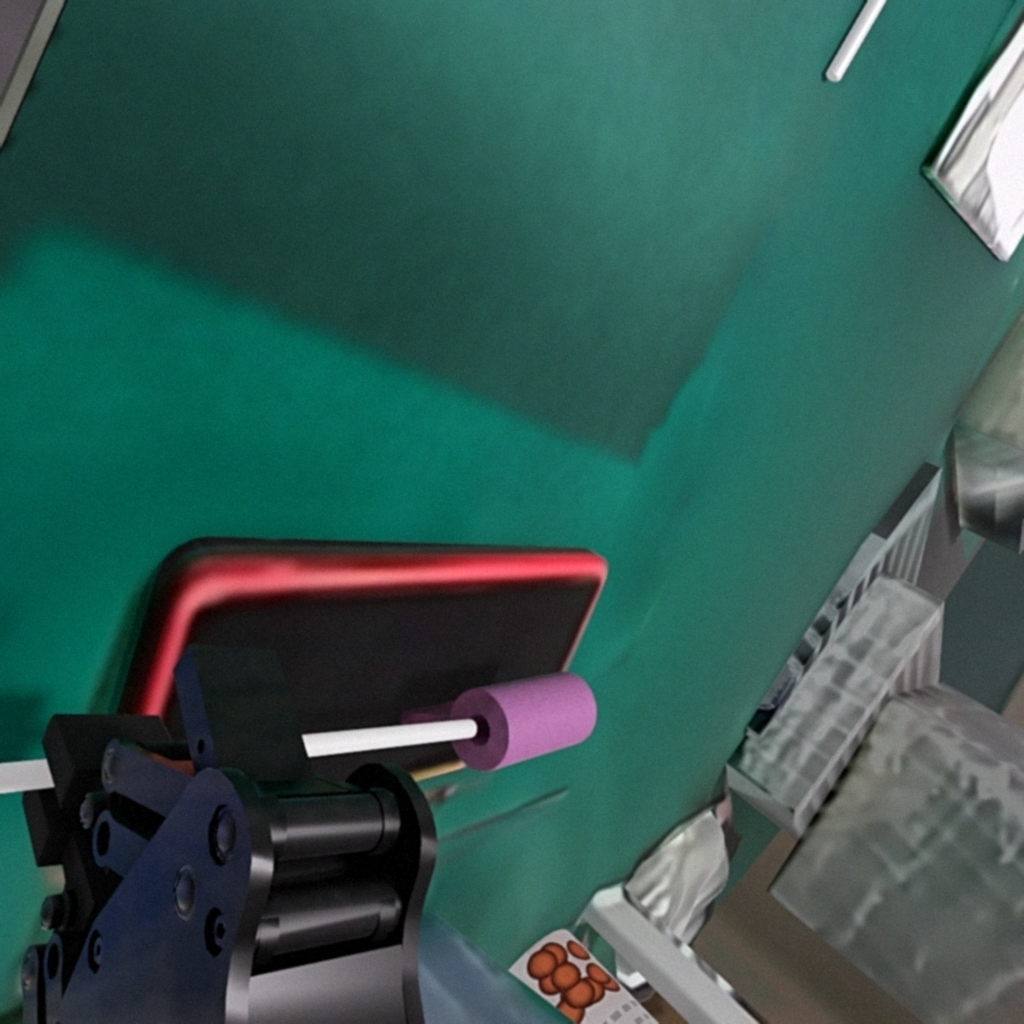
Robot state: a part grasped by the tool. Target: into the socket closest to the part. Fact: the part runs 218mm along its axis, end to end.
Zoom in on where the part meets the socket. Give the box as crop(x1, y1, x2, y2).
crop(420, 680, 520, 780)
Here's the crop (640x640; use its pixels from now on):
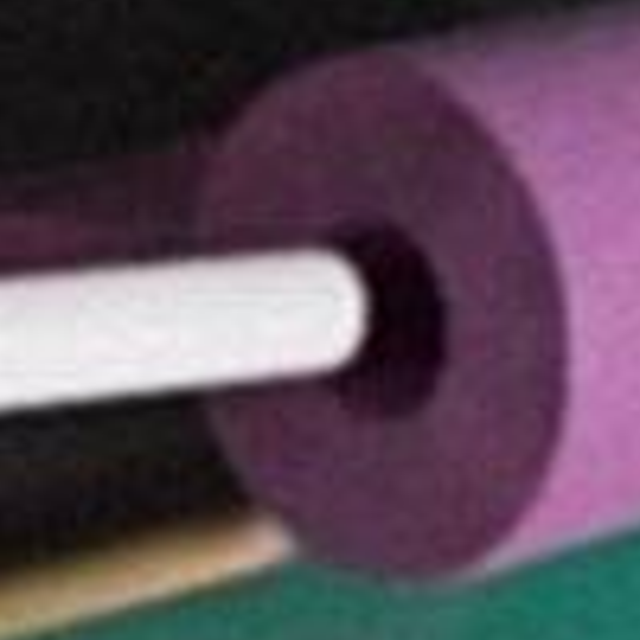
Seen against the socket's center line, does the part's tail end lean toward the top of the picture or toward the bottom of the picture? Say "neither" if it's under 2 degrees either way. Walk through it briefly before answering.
Leading end at x=330, y=308
10 mm back along its center line: x=167, y=325
If it were straight, that would be at x=167, y=348
The difference has a component of 22.4 px toward the top of the picture
At about 25.22 px/mm, that's 22.4 / 25.22 = 0.9 mm
Its tail end leans asin(0.9 / 10) = 5° that way, so its leading end points toward the bottom of the picture
So: up
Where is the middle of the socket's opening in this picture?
x=373, y=321
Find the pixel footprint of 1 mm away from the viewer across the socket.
17.5
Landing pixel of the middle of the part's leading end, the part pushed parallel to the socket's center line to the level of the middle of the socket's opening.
x=364, y=299
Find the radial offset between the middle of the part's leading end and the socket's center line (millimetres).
1.0 mm
